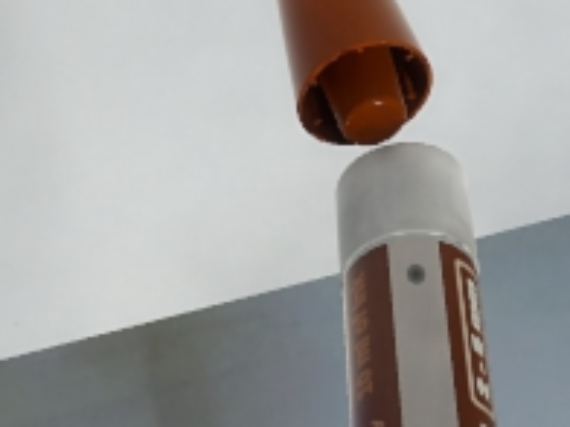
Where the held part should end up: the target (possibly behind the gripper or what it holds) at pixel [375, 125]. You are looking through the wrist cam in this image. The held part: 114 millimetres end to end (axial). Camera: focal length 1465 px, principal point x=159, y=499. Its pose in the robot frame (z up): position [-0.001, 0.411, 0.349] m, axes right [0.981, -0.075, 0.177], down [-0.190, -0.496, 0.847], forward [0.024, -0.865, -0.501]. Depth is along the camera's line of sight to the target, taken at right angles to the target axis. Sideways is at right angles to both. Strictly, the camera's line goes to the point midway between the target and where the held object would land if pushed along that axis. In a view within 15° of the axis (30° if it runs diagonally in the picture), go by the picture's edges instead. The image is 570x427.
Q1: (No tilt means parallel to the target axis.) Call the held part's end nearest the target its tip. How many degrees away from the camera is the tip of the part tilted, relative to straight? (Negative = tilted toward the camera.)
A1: 6.7°
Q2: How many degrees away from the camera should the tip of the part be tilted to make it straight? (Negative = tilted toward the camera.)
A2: -6.7°
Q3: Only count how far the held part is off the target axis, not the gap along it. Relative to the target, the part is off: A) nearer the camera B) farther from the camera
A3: B
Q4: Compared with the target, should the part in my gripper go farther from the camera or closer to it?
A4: It should go closer to the camera.
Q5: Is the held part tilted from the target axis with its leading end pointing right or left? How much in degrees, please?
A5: 9.8 degrees right
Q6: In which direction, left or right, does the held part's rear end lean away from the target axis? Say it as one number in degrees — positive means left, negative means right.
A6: 9.8
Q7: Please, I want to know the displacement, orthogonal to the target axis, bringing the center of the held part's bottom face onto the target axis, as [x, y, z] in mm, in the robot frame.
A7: [-2.9, 8.6, 0.0]
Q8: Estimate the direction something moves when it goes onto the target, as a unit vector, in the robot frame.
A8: [0.00, 0.00, -1.00]
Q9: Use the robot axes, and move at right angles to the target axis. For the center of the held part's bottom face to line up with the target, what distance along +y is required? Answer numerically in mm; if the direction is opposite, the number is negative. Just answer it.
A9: 8.6
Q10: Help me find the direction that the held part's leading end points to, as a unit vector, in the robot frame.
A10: [0.20, -0.06, -0.98]
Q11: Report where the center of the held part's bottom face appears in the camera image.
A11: x=400, y=190
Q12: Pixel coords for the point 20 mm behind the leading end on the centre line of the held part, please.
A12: x=411, y=301
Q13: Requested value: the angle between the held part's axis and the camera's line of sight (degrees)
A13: 45.2
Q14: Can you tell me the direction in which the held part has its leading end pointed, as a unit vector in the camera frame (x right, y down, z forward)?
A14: [0.02, -0.84, 0.55]
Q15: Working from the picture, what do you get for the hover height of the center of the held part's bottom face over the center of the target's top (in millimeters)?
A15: 4.4
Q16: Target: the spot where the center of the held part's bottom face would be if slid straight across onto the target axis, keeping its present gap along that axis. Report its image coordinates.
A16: x=384, y=149
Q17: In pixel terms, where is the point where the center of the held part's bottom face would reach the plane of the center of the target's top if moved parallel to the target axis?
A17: x=392, y=166
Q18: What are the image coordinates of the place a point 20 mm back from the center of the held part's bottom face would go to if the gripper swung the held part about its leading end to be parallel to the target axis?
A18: x=440, y=304
